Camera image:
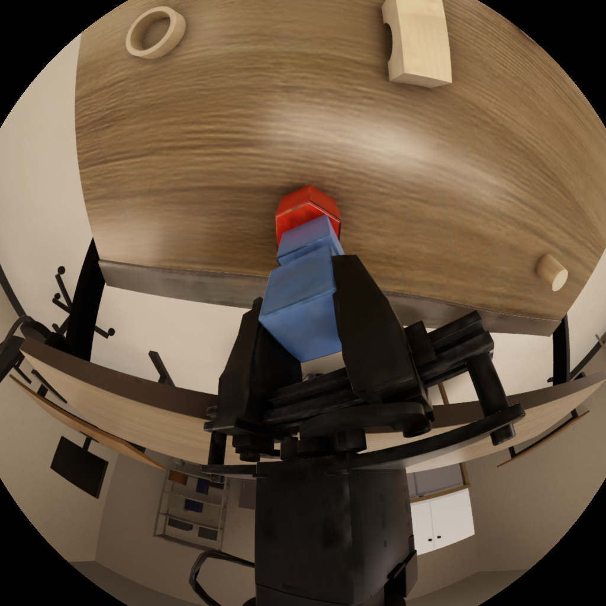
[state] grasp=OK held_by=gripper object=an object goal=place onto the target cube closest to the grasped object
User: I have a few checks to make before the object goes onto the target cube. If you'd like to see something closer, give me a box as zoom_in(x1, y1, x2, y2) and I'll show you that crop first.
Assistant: zoom_in(230, 210, 380, 360)
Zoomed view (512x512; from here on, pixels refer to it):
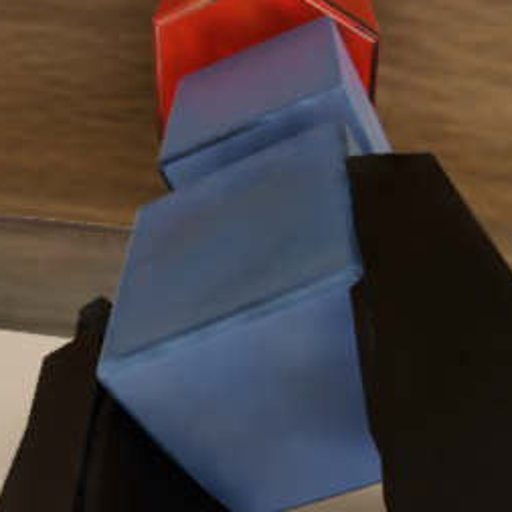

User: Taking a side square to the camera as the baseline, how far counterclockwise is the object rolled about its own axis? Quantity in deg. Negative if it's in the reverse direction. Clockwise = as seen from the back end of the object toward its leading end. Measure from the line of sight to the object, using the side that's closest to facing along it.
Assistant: 27

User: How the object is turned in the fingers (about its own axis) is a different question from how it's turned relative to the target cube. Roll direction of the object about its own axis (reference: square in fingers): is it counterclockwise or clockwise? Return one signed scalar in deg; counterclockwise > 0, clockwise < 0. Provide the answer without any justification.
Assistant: -7

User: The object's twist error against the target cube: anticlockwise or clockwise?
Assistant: The twist error is anticlockwise.

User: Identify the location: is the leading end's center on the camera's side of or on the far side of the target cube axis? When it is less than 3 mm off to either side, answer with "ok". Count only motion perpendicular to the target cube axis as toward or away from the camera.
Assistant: ok

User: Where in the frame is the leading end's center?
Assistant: [287, 251]

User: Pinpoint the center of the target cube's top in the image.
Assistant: [290, 212]

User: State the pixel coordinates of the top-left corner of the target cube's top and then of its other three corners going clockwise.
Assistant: [149, 164], [343, 83], [421, 258], [246, 319]

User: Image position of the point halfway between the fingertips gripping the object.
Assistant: [276, 298]

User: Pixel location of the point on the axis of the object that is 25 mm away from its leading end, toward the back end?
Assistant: [286, 390]

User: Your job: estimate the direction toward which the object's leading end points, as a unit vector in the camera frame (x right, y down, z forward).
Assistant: [0.04, -0.65, 0.76]

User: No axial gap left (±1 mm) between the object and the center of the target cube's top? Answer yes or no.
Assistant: no

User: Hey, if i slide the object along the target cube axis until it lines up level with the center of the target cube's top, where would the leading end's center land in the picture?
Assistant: [287, 212]

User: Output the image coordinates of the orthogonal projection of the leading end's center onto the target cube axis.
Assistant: [291, 251]
